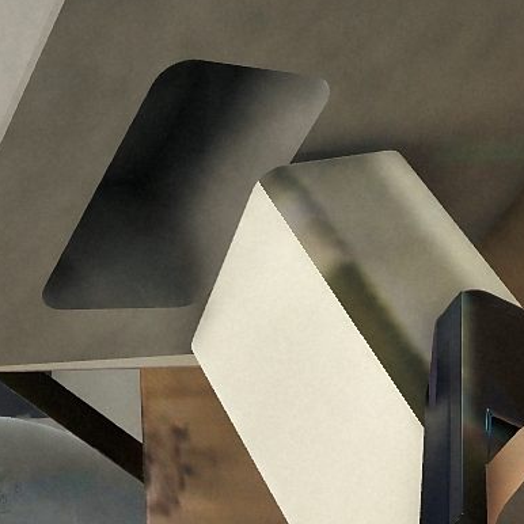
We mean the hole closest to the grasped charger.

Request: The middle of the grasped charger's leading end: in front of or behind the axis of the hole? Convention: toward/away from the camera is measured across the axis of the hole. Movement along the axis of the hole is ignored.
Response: Behind

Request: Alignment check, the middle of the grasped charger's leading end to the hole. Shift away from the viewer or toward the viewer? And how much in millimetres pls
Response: Toward, 22.6 mm

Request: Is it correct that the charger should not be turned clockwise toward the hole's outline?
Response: No

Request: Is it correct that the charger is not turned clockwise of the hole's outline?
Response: Yes

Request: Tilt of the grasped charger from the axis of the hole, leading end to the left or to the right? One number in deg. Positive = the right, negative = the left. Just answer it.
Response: -0.8

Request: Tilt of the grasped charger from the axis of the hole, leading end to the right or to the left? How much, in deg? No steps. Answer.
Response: Left, 0.8°

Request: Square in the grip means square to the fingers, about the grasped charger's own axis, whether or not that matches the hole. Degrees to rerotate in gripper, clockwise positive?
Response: +8.9°

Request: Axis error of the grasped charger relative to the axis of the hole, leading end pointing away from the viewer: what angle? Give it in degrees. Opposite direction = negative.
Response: -1.3

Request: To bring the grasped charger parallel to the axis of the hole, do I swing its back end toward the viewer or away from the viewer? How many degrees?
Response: Toward, 1.3°

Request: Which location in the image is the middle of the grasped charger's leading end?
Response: (291, 253)

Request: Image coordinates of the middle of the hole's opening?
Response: (185, 196)

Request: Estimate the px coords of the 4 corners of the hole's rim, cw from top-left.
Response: (163, 54), (341, 79), (202, 306), (31, 311)

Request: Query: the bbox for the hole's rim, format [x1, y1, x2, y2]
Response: [31, 54, 341, 311]

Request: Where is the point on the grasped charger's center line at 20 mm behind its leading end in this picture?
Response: (364, 365)

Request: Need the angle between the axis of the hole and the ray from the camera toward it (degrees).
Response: 51.7°

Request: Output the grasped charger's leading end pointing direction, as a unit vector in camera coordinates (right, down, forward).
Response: [-0.48, -0.66, 0.57]

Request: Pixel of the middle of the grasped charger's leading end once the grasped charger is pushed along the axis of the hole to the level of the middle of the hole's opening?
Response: (290, 251)

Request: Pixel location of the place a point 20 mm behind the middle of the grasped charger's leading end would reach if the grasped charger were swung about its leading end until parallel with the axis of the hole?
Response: (361, 364)
